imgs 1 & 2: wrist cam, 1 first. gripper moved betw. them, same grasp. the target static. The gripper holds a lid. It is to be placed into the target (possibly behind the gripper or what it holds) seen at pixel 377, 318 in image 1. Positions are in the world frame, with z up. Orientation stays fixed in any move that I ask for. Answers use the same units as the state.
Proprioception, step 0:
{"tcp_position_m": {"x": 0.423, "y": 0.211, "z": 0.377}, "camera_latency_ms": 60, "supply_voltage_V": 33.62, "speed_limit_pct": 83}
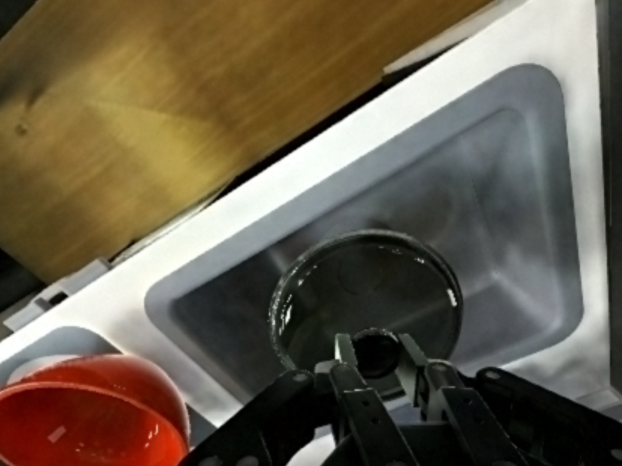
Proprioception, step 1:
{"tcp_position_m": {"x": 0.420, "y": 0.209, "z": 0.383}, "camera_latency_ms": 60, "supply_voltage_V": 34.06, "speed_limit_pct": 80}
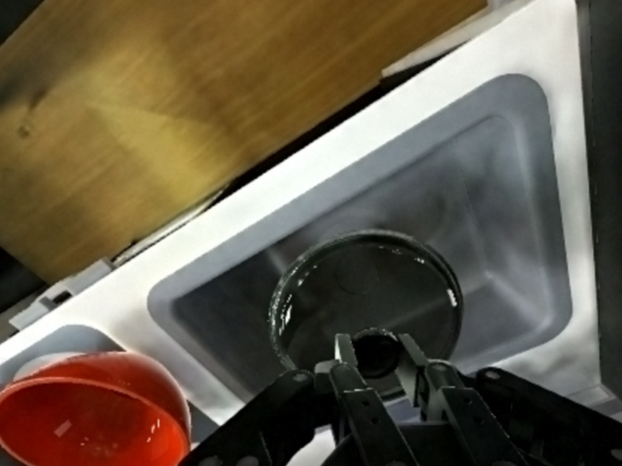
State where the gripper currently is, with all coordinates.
{"x": 0.420, "y": 0.209, "z": 0.383}
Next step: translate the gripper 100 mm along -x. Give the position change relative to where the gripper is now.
{"x": -0.100, "y": 0.000, "z": 0.000}
